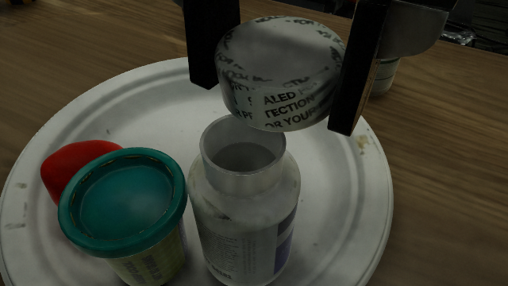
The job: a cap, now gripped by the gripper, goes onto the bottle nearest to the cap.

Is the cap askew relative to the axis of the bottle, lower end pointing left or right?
right
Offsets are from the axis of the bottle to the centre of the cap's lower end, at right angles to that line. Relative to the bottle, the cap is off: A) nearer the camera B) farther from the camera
B
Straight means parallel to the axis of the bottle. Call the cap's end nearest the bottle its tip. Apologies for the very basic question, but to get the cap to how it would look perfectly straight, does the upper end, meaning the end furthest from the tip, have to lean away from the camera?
Yes
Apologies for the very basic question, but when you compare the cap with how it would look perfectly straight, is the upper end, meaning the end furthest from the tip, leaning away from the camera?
No
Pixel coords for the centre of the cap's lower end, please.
(280, 92)
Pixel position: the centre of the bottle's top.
(242, 140)
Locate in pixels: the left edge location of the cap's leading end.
(223, 93)
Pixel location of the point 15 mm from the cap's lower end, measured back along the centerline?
(280, 54)
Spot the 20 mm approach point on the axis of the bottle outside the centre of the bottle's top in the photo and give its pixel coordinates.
(241, 97)
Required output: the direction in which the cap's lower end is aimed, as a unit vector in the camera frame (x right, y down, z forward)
[0.05, 0.65, 0.76]
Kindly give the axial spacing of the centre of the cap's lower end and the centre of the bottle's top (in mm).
17 mm
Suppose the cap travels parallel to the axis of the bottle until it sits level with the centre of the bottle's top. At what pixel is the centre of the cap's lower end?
(277, 128)
